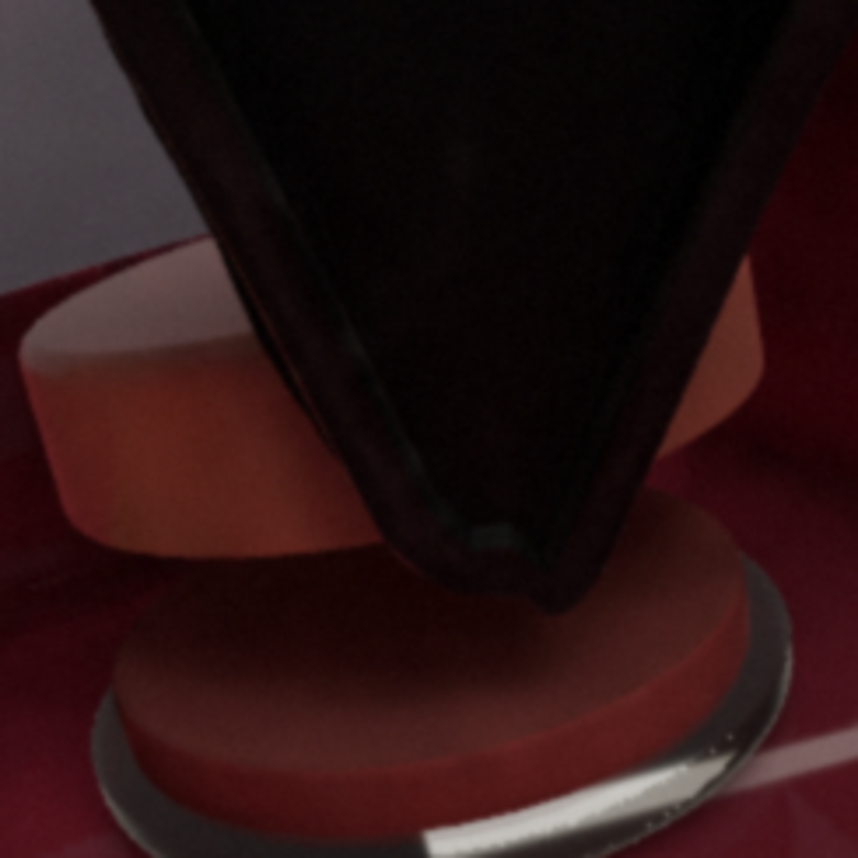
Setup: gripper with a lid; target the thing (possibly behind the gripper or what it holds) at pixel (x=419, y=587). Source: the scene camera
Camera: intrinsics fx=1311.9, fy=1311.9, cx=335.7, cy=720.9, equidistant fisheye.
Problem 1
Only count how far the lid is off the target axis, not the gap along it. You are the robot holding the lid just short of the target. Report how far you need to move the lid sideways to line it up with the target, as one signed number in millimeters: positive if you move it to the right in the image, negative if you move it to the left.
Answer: -2 mm

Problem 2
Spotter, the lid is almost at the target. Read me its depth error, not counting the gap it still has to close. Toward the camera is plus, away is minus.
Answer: -10 mm
